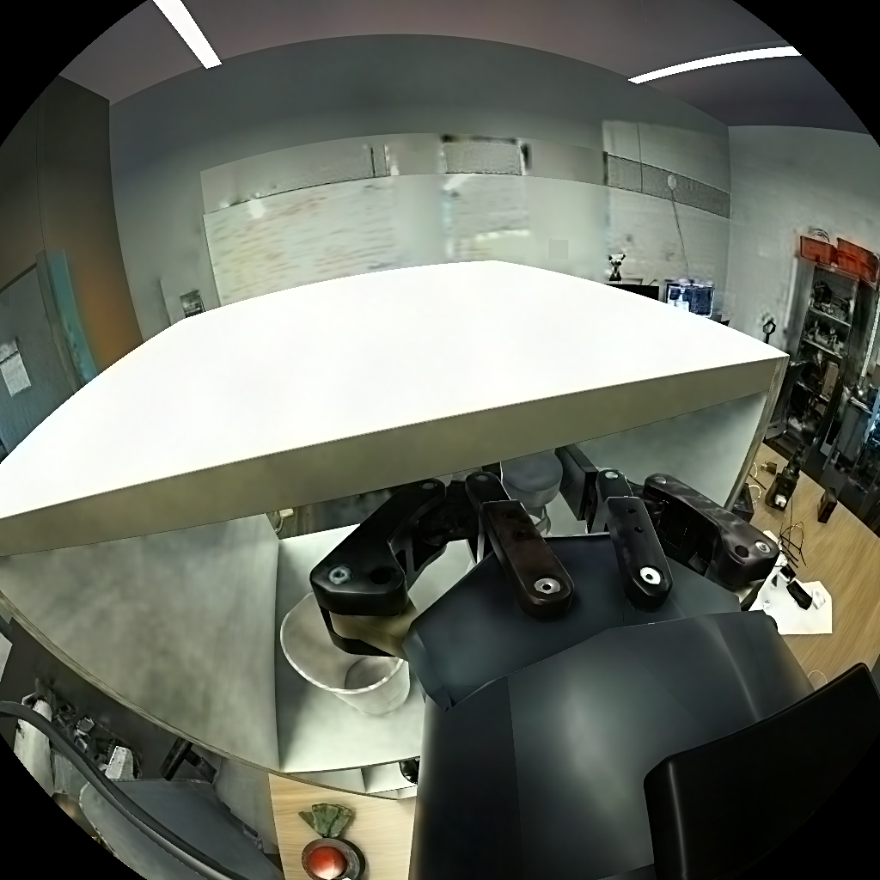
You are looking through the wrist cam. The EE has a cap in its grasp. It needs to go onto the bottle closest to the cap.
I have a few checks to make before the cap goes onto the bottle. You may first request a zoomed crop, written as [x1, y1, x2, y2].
[450, 430, 590, 570]
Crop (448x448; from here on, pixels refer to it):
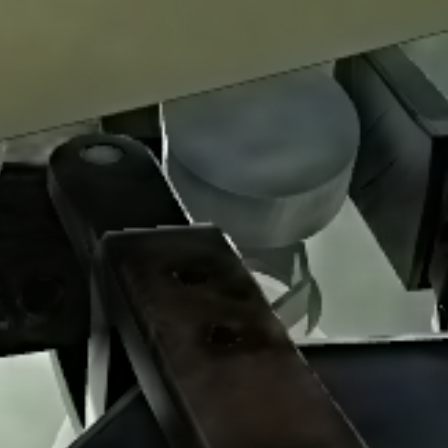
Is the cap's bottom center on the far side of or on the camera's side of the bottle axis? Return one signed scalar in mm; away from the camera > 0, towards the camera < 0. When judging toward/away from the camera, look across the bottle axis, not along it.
-4.5
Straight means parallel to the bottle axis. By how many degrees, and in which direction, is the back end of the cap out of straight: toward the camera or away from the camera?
10°, toward the camera
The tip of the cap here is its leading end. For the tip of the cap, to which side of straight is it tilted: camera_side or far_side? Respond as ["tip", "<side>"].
["tip", "far_side"]
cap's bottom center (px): (252, 171)
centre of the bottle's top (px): (242, 263)
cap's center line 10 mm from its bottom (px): (260, 123)
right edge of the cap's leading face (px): (348, 182)
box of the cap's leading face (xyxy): [155, 101, 347, 249]
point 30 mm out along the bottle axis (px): (256, 109)
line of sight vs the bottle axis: 46 deg
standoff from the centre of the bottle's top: 22.4 mm
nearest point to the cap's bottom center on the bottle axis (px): (253, 151)
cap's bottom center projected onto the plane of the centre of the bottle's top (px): (241, 283)
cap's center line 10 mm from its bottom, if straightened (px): (257, 115)
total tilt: 10 deg
